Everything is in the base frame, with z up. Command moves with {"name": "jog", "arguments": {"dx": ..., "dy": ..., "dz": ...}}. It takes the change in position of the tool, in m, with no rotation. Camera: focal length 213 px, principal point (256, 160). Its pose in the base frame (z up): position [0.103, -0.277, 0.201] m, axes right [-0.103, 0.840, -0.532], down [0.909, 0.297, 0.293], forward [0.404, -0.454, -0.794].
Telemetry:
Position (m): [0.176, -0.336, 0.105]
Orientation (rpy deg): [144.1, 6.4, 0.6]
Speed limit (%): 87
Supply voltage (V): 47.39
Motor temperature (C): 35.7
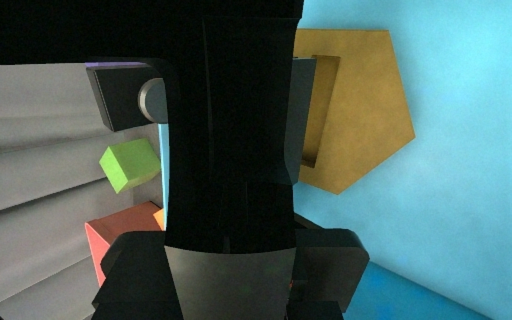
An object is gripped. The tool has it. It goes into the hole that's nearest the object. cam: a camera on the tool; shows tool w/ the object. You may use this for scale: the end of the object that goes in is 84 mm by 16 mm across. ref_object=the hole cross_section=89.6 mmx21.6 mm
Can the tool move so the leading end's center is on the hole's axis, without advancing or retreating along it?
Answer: {"name": "jog", "arguments": {"dx": -0.002, "dy": -0.002, "dz": 0.000}}
